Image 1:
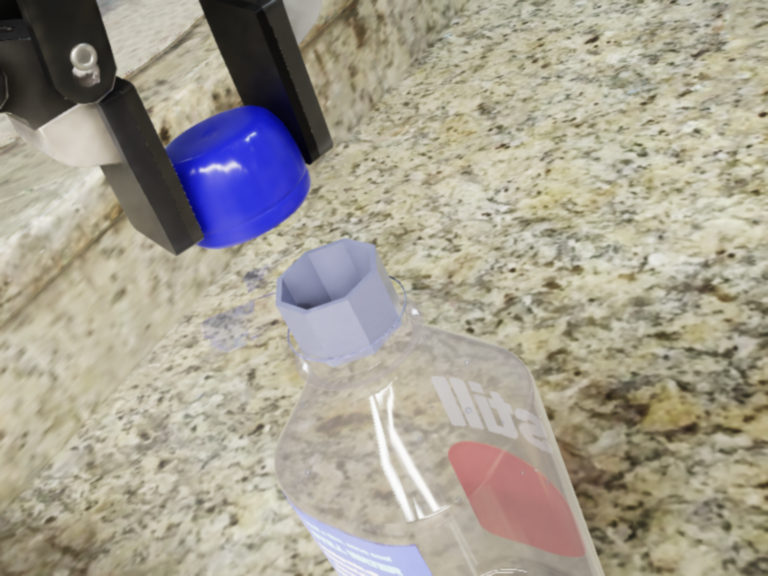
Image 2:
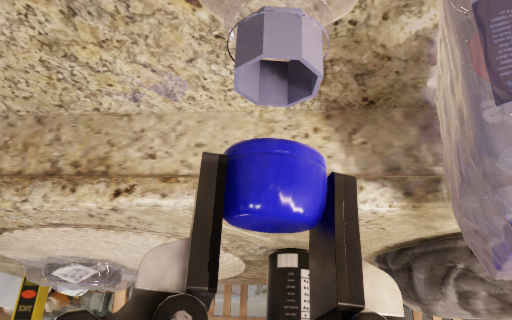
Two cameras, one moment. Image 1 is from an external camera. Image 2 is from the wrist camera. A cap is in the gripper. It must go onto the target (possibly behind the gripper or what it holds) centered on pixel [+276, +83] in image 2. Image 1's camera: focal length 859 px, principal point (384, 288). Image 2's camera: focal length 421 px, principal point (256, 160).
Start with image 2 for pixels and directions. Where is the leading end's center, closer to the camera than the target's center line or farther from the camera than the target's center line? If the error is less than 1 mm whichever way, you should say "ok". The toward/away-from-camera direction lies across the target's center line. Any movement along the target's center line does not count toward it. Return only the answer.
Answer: farther
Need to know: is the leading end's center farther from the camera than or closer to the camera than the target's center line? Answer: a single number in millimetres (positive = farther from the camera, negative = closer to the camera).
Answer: 15
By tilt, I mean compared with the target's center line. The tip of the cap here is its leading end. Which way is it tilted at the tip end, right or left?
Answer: right
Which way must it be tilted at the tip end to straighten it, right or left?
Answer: left
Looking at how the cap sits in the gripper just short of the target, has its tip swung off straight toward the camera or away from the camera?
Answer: Its tip has swung 4° toward the camera.
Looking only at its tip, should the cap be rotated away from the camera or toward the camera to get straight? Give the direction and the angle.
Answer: Away from the camera, 4°
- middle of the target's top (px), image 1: (325, 274)
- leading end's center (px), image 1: (251, 211)
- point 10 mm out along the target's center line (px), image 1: (308, 240)
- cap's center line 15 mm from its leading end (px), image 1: (221, 155)
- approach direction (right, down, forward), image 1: [0.34, 0.75, 0.57]
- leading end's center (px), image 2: (273, 157)
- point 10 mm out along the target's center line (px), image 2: (276, 113)
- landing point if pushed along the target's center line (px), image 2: (275, 110)
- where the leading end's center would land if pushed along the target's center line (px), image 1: (281, 265)
